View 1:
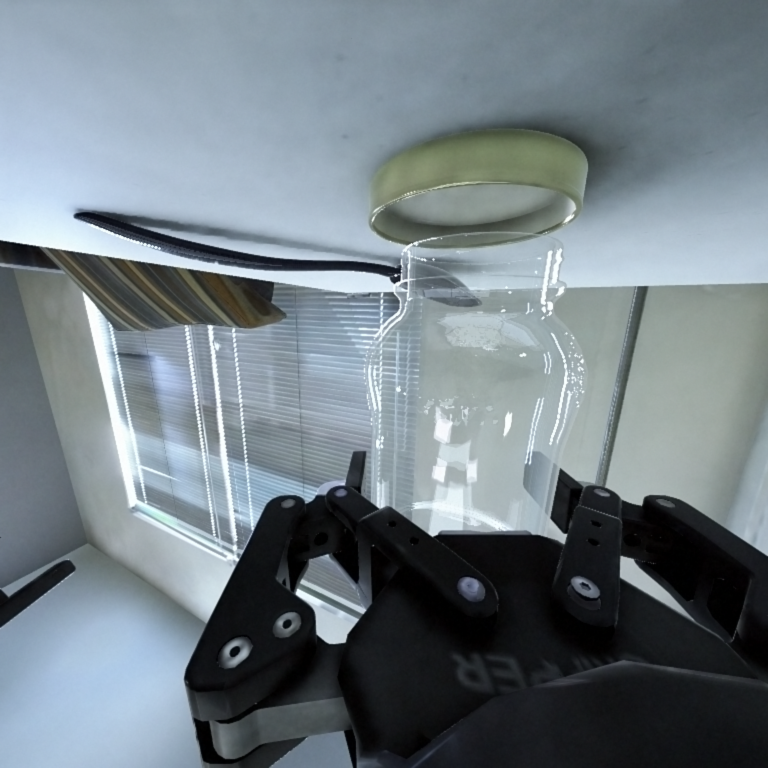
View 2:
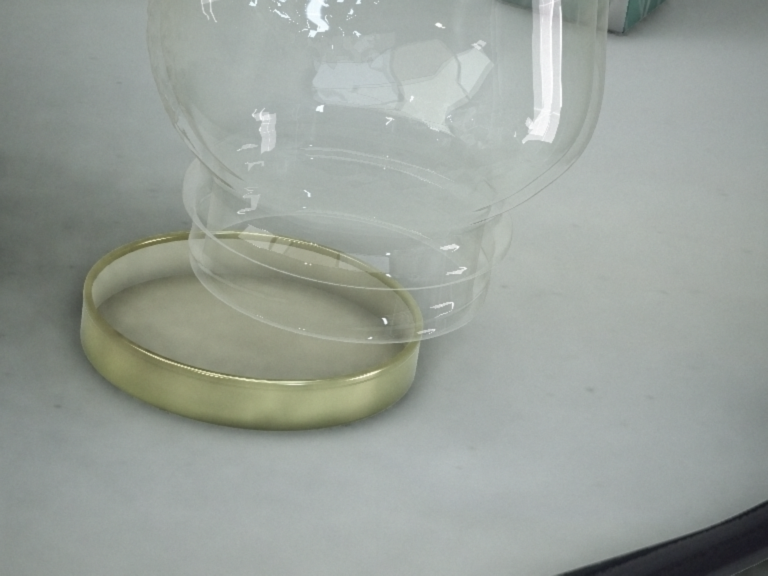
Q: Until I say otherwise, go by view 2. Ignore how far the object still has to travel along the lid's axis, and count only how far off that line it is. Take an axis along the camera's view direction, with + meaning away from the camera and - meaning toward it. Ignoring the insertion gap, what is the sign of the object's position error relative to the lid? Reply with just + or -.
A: +
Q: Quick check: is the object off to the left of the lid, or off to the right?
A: It's off to the right.
